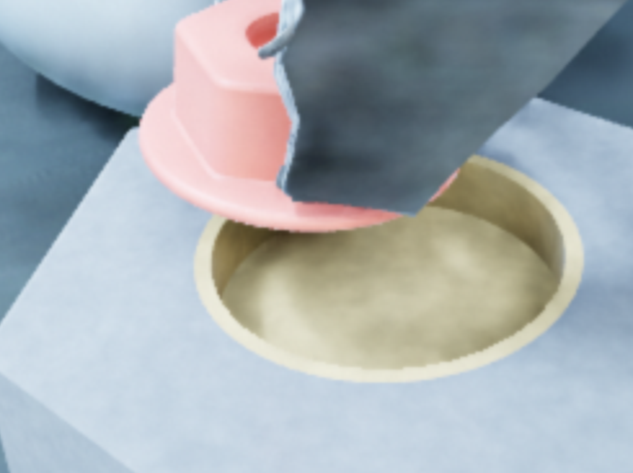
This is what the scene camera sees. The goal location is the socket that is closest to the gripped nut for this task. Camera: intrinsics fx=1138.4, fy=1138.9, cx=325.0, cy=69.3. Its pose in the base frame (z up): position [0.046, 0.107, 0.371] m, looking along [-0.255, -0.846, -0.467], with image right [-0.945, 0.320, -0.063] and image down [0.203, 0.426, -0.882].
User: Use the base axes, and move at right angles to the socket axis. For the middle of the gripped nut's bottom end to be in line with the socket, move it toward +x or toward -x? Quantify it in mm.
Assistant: 6.6 mm -x

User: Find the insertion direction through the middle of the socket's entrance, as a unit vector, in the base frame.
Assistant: [0.00, 0.00, -1.00]

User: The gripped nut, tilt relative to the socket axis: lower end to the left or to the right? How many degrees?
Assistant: 7 degrees left

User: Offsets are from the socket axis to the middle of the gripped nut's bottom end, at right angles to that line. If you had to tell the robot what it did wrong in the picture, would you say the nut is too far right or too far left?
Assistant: I'd say it's too far left.

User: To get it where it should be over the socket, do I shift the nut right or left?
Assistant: right

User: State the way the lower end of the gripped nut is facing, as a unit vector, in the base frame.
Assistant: [0.12, -0.02, -0.99]

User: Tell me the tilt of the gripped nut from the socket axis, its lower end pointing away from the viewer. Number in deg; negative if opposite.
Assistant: -1

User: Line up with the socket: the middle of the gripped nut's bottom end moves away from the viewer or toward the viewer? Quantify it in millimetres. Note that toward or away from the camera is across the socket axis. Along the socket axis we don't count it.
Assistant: 4.7 mm toward

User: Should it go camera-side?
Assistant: Yes.
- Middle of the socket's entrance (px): [386, 245]
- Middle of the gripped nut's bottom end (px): [301, 141]
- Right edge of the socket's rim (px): [562, 233]
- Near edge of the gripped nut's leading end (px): [302, 235]
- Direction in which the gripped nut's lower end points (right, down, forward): [-0.06, 0.89, 0.45]
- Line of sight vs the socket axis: 53 degrees
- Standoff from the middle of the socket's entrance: 10.9 mm
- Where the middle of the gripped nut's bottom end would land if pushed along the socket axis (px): [308, 224]
